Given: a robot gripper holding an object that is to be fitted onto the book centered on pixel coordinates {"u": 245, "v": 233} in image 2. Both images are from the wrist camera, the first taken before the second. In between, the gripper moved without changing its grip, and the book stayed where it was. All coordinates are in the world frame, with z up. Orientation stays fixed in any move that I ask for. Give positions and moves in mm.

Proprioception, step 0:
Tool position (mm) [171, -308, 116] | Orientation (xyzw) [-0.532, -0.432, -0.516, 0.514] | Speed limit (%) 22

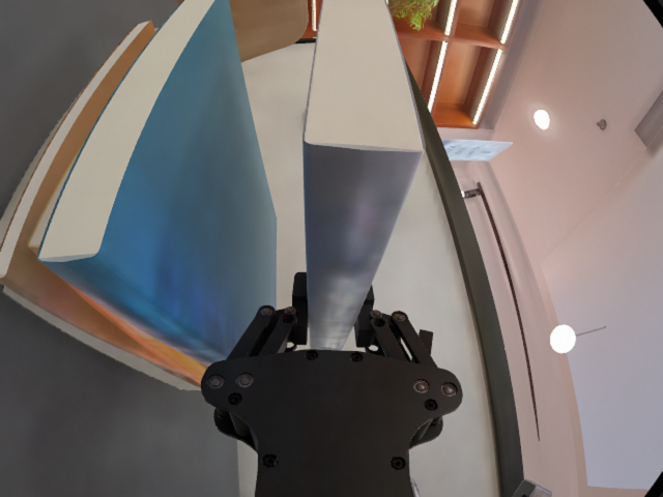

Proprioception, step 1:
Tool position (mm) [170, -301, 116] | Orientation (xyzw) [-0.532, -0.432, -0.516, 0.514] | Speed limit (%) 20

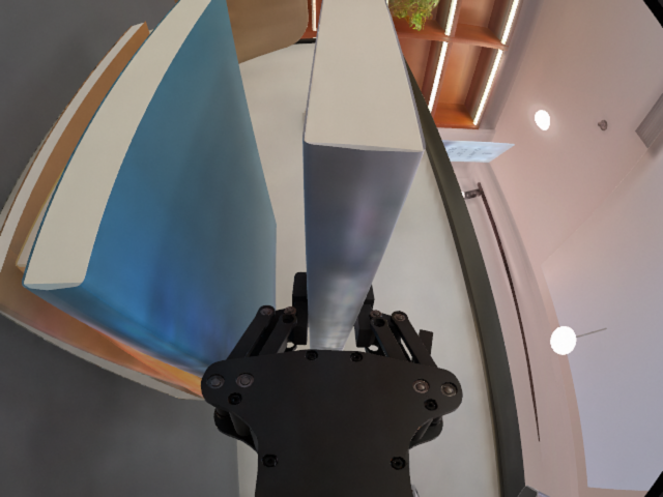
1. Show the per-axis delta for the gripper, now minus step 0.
[-1, 7, 0]

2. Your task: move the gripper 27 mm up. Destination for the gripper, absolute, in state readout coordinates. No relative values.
[170, -301, 143]
